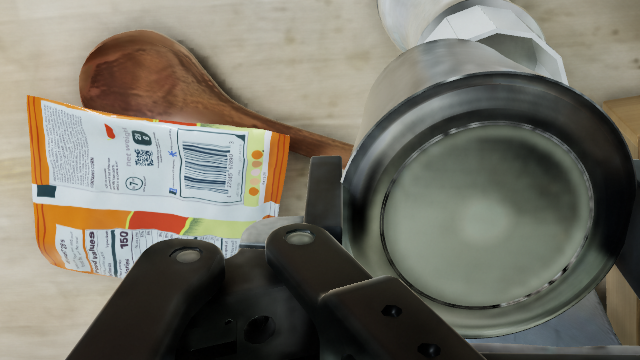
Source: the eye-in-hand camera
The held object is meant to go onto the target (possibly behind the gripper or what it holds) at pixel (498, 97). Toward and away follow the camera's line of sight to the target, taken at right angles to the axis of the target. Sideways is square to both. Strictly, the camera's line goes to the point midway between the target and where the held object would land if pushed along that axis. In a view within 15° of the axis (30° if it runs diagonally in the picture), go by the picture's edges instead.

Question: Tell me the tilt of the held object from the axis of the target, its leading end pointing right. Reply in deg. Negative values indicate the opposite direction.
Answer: -1
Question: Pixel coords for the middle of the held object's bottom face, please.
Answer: (444,119)
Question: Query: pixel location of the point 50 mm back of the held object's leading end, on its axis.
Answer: (477,197)
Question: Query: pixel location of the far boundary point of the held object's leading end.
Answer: (478,185)
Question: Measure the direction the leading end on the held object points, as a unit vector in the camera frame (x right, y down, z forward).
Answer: [0.01, -0.43, 0.90]
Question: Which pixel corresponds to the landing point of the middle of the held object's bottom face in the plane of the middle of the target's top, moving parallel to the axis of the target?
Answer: (439,106)
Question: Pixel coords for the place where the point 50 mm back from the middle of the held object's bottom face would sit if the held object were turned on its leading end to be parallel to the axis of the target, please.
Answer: (472,196)
